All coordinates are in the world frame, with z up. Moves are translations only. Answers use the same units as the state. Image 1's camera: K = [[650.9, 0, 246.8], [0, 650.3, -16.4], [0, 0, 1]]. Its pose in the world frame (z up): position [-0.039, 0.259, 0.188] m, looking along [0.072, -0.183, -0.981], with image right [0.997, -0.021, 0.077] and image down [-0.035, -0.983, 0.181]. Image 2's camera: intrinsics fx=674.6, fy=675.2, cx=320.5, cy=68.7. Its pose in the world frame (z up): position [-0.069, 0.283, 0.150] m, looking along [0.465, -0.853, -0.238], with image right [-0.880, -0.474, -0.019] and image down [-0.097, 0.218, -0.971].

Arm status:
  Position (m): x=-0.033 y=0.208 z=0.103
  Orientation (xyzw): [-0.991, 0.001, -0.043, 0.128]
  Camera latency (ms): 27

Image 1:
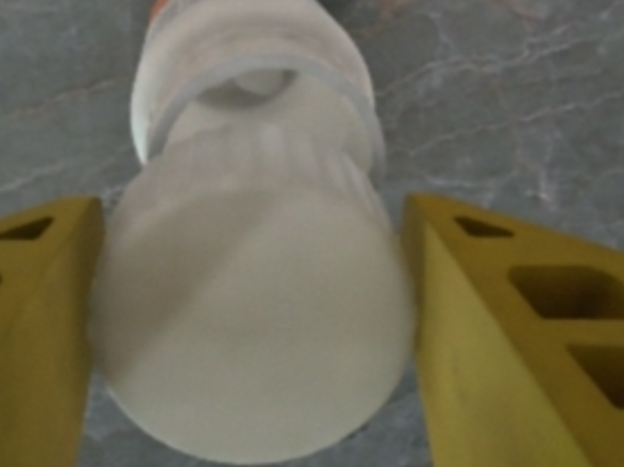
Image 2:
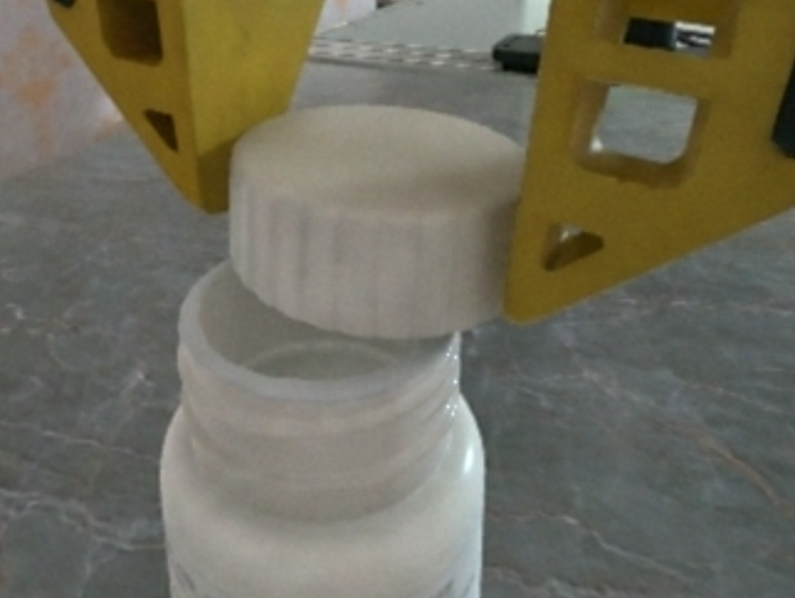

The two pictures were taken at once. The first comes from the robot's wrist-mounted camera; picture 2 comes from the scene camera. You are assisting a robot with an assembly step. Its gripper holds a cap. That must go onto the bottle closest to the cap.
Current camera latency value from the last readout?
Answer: 27 ms

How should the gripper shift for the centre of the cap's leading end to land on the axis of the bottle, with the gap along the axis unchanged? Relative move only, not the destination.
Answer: x=0.003 y=0.012 z=0.000

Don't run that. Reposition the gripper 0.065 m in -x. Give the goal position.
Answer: x=-0.098 y=0.208 z=0.103
